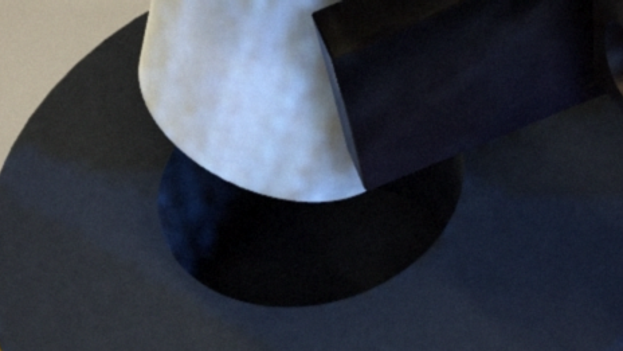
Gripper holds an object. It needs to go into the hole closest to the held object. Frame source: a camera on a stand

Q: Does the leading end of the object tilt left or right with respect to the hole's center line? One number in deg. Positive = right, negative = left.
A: -28.8

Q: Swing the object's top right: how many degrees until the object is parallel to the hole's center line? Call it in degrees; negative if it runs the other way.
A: -28.8

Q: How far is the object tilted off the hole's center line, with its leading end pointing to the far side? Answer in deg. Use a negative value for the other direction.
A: -1.1

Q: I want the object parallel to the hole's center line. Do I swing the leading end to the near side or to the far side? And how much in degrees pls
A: Far side, 1.1°

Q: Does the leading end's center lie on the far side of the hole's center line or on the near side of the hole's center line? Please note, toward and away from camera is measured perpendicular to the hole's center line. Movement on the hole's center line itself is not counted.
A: Far side
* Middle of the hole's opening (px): (306, 178)
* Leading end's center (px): (272, 104)
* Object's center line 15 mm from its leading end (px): (309, 11)
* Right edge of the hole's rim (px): (460, 139)
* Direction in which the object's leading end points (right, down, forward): [-0.29, 0.54, 0.79]
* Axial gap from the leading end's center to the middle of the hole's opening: 12.0 mm
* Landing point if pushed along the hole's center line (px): (286, 164)
